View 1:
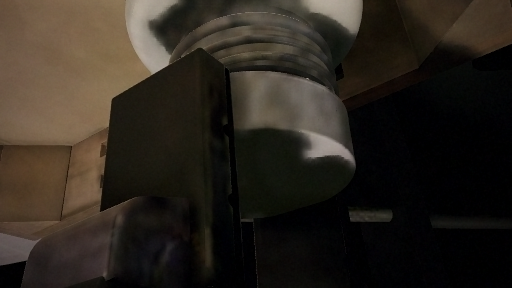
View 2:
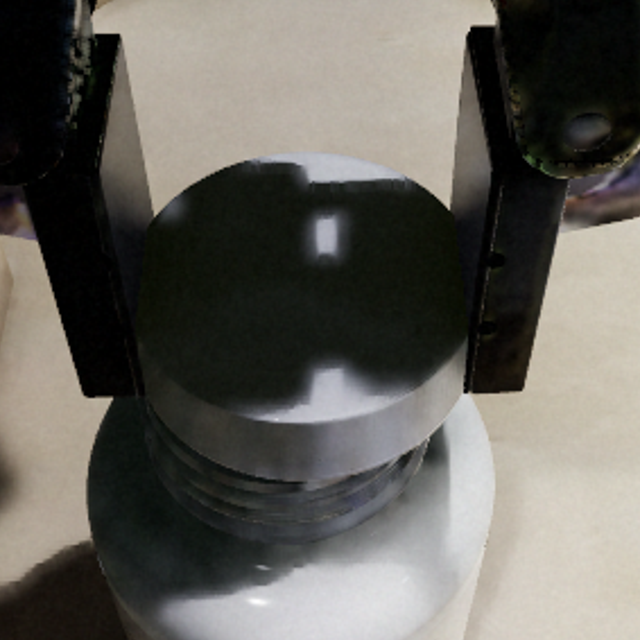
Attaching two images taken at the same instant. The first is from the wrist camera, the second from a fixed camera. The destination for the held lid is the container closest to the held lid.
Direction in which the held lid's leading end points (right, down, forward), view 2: [-0.01, 0.67, 0.74]
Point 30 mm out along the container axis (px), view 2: (279, 190)
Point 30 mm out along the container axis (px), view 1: (268, 257)
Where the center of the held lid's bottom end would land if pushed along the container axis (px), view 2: (306, 355)

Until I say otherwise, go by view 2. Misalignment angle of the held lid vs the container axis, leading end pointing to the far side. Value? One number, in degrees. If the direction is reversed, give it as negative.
-1
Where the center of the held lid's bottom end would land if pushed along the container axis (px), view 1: (247, 113)
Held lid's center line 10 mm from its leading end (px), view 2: (303, 279)
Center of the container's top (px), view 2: (287, 358)
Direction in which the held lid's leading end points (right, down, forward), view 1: [-0.07, -0.87, 0.49]
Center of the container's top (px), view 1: (255, 117)
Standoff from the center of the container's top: 5 mm
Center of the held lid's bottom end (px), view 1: (248, 132)
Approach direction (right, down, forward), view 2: [-0.01, 0.66, 0.75]
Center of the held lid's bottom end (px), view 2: (305, 333)

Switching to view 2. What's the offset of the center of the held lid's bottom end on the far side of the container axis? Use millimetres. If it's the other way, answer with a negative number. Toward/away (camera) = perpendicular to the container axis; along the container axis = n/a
0
